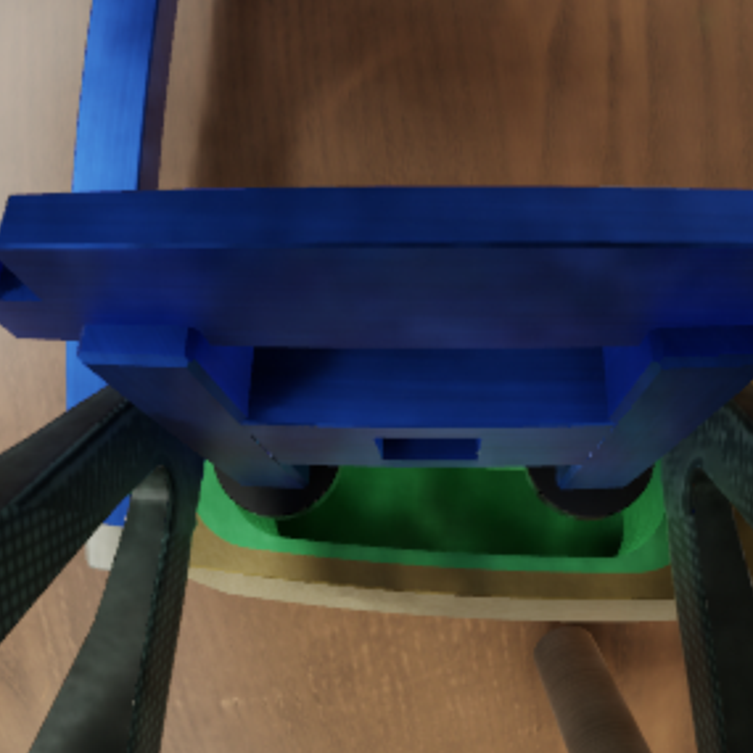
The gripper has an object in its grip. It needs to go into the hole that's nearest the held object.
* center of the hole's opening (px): [446, 480]
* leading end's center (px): [433, 459]
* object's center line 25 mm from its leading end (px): [430, 421]
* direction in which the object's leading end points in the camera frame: [0.02, 0.46, 0.89]
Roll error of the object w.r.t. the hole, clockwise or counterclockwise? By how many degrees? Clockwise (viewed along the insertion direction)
4° counterclockwise
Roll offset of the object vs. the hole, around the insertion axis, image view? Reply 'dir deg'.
ccw 4
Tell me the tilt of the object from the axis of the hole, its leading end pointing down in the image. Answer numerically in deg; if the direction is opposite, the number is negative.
-4
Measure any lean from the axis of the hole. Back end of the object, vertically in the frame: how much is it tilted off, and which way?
4°, down
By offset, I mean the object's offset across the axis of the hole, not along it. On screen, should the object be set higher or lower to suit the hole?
lower
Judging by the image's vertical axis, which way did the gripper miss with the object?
Up
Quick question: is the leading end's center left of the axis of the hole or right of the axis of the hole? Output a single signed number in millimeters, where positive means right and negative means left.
-2.2
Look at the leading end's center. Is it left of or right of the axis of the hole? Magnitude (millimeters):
2.2 mm left
